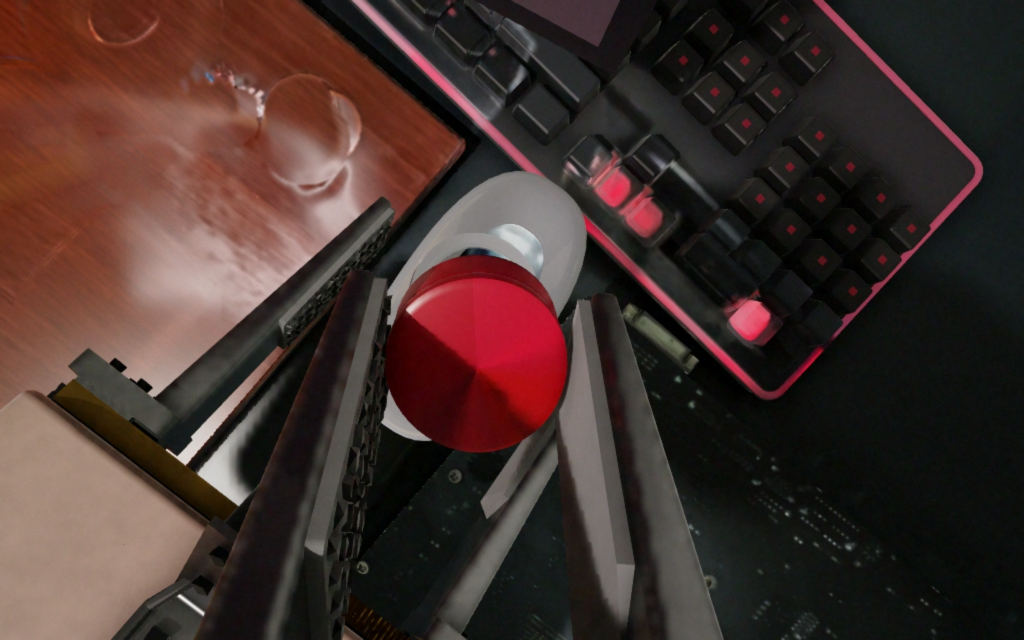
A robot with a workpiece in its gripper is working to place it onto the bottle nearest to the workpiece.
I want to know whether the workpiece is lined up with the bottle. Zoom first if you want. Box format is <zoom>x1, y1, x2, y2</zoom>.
<zoom>290, 200, 640, 550</zoom>
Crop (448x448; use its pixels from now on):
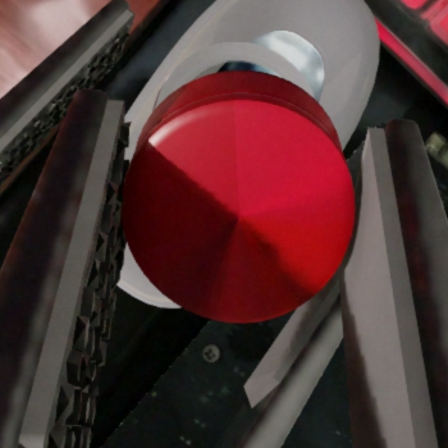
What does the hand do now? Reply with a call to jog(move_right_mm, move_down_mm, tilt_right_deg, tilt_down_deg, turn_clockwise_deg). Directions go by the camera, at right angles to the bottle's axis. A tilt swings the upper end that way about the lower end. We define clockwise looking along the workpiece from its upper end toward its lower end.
jog(-0.4, -7.4, 1, -16, 0)
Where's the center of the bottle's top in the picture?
(236, 124)
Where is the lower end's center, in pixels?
(240, 174)
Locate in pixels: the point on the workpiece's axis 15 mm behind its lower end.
(239, 208)
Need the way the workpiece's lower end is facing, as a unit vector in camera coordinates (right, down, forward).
[-0.05, -0.27, 0.96]
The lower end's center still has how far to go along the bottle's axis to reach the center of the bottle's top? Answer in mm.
Can't tell exactly when looking along the axis: roughly 3 to 17 mm. A look from the side would settle it.
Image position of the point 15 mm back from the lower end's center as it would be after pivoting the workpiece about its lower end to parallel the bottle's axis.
(241, 176)
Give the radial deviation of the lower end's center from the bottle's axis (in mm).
7 mm
